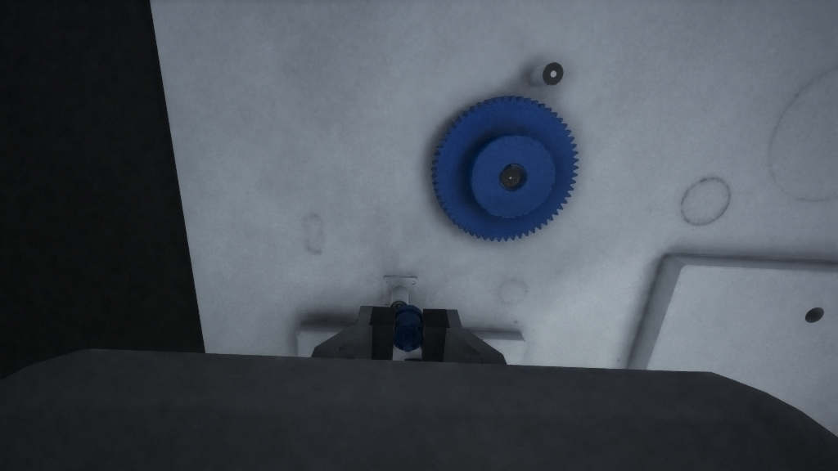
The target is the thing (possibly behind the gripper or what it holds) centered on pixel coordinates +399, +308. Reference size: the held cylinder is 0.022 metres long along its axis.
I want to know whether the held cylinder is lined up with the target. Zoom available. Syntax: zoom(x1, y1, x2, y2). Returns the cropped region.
zoom(330, 280, 430, 380)
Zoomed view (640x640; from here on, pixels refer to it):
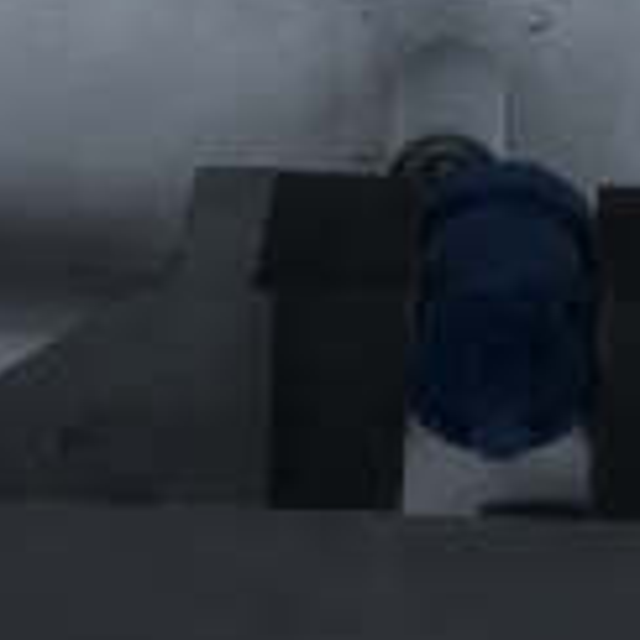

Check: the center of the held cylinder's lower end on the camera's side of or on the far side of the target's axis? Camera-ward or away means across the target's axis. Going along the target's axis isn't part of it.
far side
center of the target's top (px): x=445, y=186
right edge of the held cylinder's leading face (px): x=602, y=247
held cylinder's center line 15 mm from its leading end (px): x=498, y=370
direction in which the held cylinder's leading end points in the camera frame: [-0.03, -0.31, 0.95]
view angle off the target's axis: 31°
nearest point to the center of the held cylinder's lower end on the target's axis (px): x=444, y=222
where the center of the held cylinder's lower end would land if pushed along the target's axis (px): x=499, y=209
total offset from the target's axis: 4.3 mm
